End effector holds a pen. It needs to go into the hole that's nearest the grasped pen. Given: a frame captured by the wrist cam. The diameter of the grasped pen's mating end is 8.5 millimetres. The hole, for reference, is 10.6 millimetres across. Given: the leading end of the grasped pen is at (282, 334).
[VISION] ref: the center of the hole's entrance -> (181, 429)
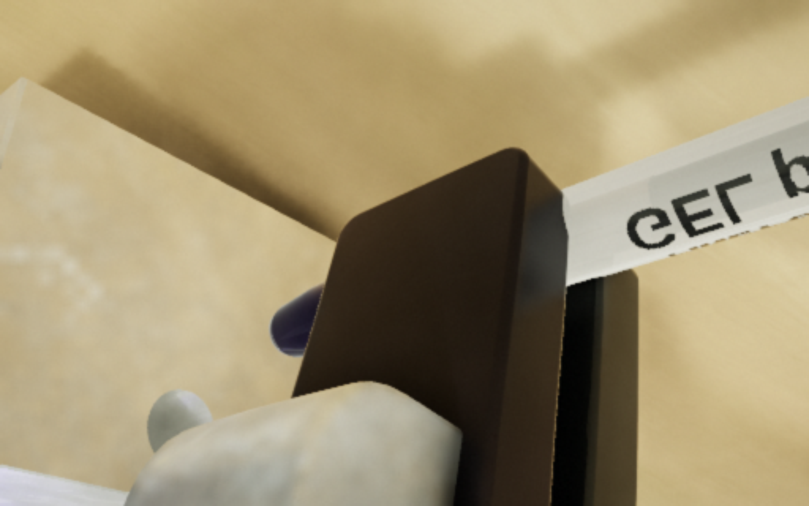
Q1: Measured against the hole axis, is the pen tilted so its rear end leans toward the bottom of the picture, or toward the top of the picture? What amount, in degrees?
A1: 0°
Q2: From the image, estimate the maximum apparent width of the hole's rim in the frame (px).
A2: 80
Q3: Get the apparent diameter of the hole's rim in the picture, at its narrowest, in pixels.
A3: 67
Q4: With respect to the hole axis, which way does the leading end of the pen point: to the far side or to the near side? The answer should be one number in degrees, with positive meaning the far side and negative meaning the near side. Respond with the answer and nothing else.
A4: -1
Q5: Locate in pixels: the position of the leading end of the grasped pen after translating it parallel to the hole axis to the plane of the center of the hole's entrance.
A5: (144, 382)
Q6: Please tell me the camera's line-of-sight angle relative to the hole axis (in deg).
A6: 36
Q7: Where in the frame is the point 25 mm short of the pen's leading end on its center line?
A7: (458, 275)
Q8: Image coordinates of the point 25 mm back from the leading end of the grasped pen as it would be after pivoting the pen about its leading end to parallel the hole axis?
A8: (456, 273)
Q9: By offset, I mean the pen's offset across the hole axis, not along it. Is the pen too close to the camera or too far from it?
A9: Too close
